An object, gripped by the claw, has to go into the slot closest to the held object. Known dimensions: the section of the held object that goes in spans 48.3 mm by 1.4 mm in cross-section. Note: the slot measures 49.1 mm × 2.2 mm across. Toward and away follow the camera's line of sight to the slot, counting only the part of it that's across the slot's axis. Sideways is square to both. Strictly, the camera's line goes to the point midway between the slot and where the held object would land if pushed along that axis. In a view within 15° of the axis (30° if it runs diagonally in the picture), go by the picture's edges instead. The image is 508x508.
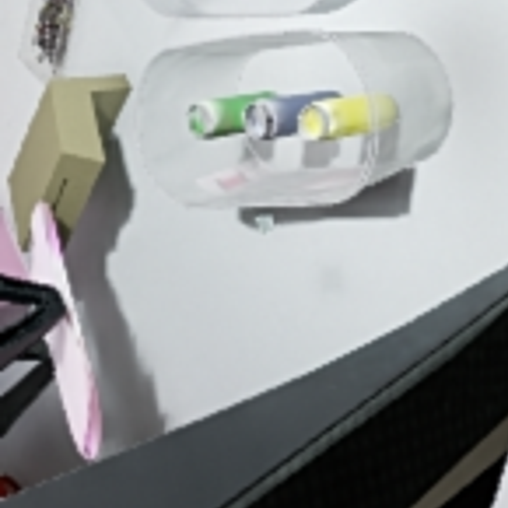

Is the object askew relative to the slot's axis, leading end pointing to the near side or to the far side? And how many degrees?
1 degree to the near side
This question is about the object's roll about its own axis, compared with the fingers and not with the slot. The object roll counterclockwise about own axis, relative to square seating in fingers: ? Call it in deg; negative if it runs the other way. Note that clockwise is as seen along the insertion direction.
-9
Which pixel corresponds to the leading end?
(34, 212)
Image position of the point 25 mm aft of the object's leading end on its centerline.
(43, 254)
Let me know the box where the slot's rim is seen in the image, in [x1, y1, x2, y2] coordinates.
[40, 177, 66, 241]
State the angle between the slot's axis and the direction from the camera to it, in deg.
50
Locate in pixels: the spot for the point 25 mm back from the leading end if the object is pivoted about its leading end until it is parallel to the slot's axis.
(43, 254)
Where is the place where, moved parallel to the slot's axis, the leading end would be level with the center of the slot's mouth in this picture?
(33, 208)
